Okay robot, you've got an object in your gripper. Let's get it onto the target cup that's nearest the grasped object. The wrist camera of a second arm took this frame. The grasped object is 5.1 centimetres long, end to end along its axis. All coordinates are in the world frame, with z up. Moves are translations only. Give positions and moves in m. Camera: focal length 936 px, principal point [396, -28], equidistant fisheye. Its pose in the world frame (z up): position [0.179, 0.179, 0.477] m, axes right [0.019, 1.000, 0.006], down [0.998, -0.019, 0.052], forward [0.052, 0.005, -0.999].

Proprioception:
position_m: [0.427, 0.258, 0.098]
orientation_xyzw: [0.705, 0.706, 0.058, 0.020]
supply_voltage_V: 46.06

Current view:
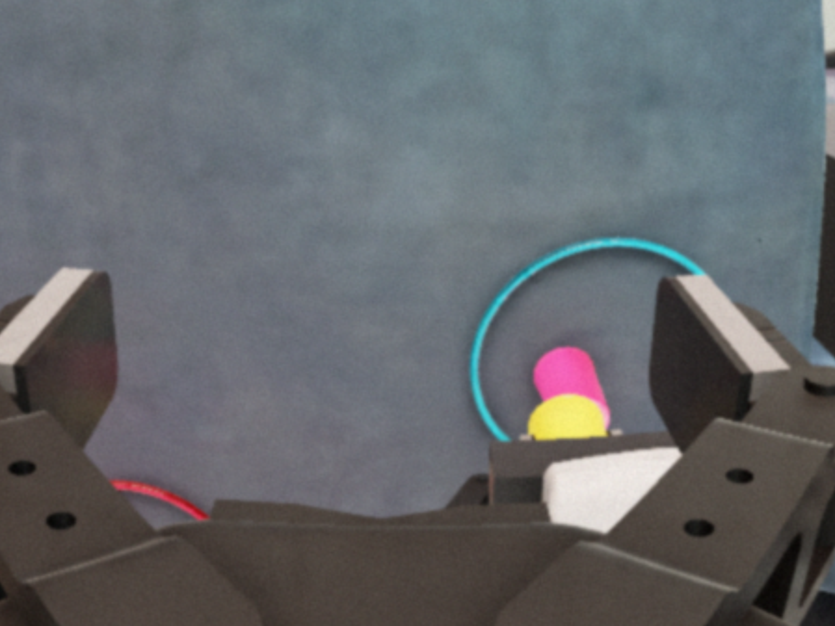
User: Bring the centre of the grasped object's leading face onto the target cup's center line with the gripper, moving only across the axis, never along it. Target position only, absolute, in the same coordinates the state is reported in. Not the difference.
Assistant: [0.427, 0.267, 0.098]
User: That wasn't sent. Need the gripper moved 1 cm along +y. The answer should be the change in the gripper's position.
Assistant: [0.000, 0.010, 0.000]
